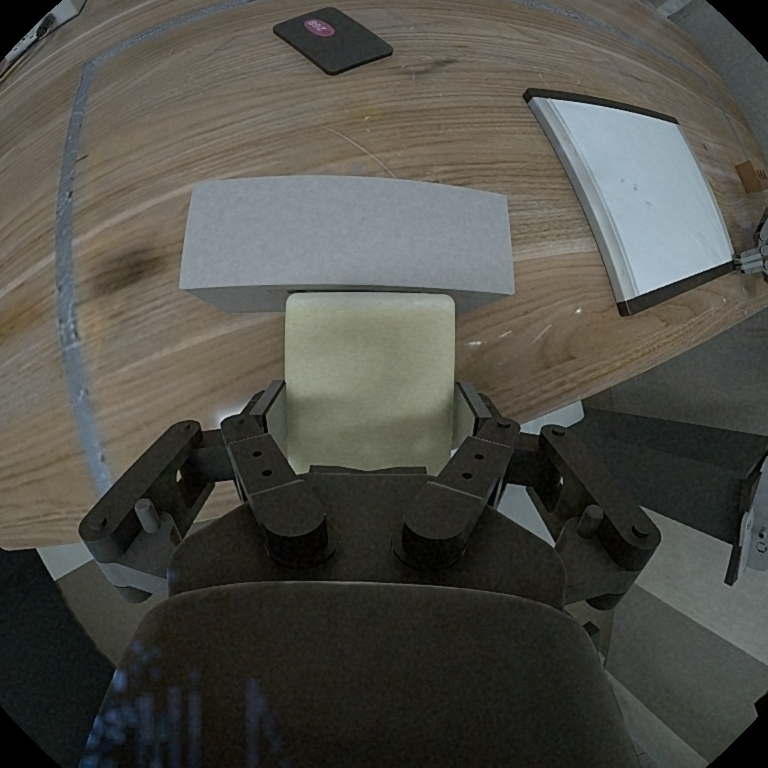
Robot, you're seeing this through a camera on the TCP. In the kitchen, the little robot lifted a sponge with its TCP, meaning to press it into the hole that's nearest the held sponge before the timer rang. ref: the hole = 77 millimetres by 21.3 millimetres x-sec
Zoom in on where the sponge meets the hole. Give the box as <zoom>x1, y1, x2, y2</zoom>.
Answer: <zoom>250, 220, 620, 590</zoom>
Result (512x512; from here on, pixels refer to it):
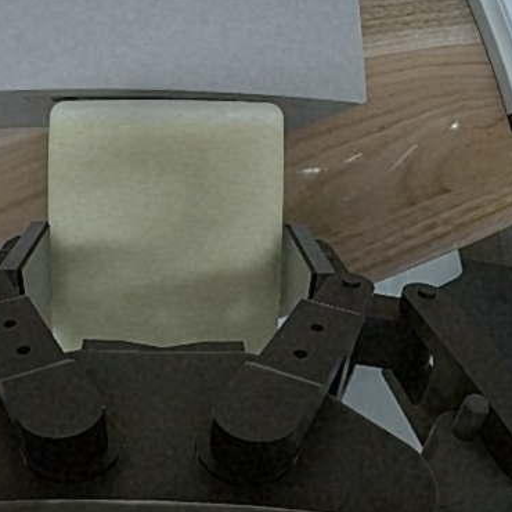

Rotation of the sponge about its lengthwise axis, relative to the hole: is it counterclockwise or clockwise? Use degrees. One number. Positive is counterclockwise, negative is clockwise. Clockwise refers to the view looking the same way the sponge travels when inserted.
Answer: 7.0

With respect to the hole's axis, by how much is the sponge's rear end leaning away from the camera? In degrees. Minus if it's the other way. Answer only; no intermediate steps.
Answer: 1.2

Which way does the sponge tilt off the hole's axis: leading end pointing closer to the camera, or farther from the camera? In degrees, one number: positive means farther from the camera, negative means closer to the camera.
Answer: -1.2

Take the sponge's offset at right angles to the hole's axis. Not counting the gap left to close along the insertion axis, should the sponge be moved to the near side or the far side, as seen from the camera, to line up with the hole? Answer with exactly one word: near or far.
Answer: far

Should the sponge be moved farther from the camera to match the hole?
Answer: Yes

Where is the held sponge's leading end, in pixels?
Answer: [171, 102]

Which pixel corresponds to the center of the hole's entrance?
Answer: [169, 104]

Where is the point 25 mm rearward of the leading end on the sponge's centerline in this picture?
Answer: [170, 180]

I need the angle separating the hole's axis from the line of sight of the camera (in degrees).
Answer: 77.8

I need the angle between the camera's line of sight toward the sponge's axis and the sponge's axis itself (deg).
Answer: 78.7

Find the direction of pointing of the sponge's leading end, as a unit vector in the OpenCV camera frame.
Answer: [0.01, -1.00, -0.06]

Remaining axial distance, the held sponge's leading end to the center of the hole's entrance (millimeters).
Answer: 1.0 mm

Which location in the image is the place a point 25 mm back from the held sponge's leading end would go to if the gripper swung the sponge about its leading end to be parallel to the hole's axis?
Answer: [170, 180]

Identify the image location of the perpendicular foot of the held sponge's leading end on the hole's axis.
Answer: [169, 107]

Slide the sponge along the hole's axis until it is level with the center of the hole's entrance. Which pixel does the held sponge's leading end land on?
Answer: [171, 99]
